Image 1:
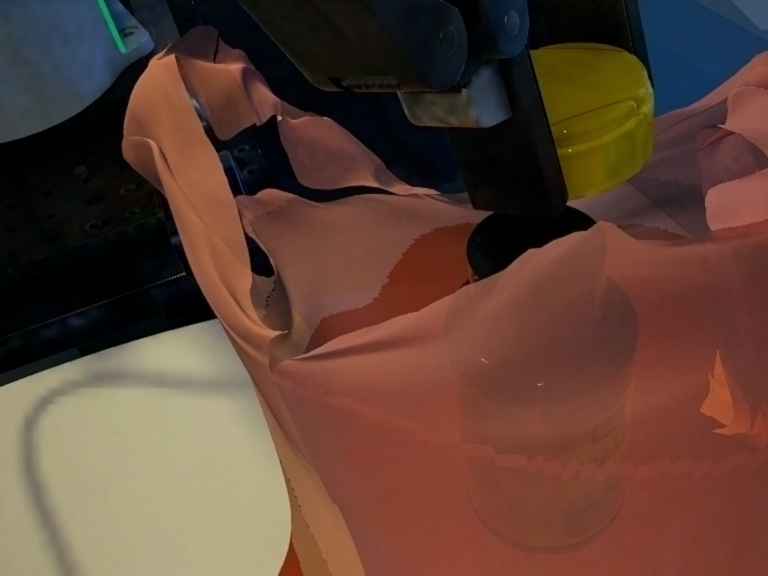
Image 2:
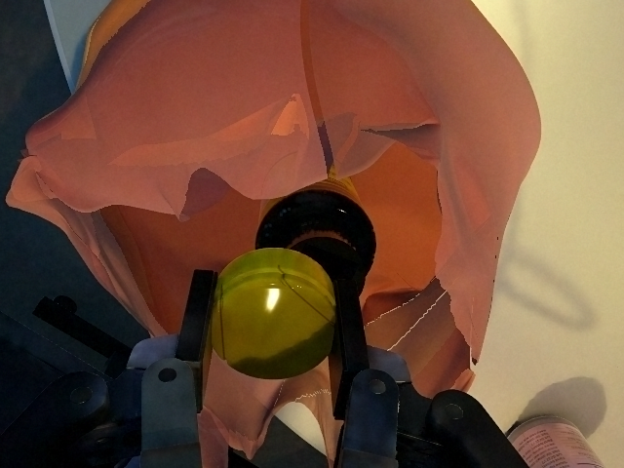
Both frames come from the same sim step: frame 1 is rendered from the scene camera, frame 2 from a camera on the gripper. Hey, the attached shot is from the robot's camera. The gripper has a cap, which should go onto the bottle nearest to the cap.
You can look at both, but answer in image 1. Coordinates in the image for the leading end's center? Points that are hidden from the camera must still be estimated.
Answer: (563, 149)
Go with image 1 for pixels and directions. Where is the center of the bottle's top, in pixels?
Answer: (535, 246)
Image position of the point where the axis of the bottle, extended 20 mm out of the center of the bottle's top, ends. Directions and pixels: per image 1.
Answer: (533, 179)
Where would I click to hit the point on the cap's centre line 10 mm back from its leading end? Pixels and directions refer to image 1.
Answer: (558, 112)
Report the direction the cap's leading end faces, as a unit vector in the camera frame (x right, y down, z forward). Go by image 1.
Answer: [0.25, 0.73, 0.63]
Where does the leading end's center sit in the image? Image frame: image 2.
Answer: (274, 299)
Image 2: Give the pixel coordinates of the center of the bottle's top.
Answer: (320, 278)
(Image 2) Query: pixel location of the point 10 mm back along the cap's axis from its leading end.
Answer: (273, 318)
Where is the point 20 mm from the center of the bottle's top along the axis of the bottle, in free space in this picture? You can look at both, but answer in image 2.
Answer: (325, 306)
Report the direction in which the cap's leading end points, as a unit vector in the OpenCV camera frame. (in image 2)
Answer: [-0.04, -0.48, 0.88]
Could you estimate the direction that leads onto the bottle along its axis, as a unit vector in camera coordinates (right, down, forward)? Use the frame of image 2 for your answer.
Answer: [-0.05, -0.37, 0.93]
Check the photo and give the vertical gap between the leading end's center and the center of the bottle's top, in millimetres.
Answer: 16.5 mm
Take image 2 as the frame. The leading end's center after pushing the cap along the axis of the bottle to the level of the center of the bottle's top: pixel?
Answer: (275, 277)
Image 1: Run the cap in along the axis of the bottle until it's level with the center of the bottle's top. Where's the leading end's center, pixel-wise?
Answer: (564, 204)
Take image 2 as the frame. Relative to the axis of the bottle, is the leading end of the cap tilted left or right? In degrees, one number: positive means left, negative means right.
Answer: -1
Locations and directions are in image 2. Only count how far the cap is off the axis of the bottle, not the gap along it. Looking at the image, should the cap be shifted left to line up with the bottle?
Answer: No
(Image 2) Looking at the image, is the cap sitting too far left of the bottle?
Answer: Yes
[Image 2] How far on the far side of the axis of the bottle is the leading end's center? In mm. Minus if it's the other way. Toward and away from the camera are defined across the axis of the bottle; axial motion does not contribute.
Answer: -1.6
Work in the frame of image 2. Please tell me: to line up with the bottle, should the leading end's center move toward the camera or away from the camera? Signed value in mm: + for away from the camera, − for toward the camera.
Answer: +1.6
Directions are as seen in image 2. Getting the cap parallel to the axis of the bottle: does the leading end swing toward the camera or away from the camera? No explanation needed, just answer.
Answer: Away
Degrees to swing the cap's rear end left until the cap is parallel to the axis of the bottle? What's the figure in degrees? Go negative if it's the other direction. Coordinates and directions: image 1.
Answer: -6
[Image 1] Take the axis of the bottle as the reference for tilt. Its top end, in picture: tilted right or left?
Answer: left
